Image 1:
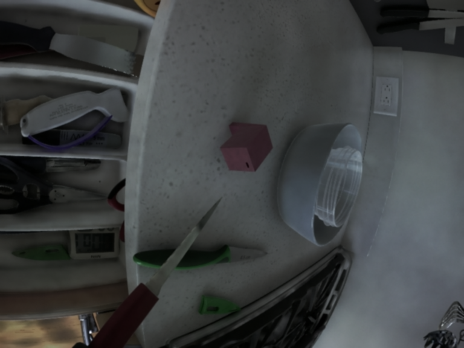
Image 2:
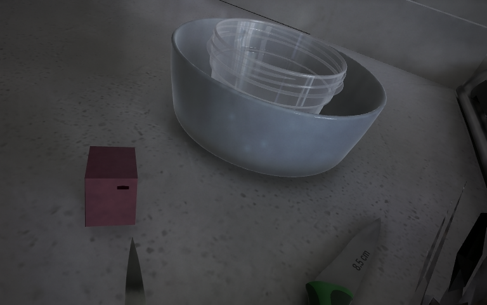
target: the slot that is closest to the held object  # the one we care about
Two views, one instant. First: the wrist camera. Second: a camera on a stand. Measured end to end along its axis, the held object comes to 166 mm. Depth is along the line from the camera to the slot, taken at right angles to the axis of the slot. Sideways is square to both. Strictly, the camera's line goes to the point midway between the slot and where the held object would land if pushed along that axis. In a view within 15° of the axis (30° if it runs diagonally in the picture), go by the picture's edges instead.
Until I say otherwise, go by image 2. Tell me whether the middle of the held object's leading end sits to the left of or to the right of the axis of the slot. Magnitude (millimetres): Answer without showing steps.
Right, 2.9 mm
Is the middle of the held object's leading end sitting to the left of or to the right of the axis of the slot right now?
Right
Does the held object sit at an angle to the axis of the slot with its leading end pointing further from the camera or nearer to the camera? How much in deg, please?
Further, 4°
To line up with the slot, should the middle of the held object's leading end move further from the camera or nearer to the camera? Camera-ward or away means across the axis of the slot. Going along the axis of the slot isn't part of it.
Nearer
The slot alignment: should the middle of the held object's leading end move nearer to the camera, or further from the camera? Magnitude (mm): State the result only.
Nearer, 3.4 mm
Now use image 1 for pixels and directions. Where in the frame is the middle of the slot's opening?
[247, 165]
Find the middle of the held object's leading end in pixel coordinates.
[222, 196]
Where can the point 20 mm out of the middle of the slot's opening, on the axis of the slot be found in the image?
[234, 181]
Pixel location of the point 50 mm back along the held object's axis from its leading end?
[179, 252]
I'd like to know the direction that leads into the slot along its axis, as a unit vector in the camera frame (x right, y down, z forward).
[0.51, -0.60, 0.61]
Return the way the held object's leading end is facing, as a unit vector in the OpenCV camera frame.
[0.47, -0.60, 0.65]
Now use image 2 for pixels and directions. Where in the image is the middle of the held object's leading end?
[132, 237]
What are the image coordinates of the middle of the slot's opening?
[122, 187]
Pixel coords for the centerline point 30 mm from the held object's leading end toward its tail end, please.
[134, 291]
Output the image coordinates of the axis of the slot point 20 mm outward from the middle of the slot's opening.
[123, 211]
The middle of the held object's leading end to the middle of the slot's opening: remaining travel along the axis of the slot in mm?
33.3 mm
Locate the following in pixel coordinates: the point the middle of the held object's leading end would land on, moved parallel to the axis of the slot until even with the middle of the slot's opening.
[129, 193]
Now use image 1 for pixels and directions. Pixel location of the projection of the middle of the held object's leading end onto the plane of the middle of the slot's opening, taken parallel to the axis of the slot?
[245, 168]
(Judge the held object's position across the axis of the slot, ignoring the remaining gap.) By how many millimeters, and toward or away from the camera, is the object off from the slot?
4.5 mm away from the camera.
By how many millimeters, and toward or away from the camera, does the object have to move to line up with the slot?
4.5 mm toward the camera.
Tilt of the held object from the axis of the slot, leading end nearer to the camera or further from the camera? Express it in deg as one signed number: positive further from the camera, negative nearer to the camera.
3
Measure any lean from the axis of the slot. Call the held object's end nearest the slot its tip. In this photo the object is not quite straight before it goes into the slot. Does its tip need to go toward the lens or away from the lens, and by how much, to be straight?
Toward the lens, 3°
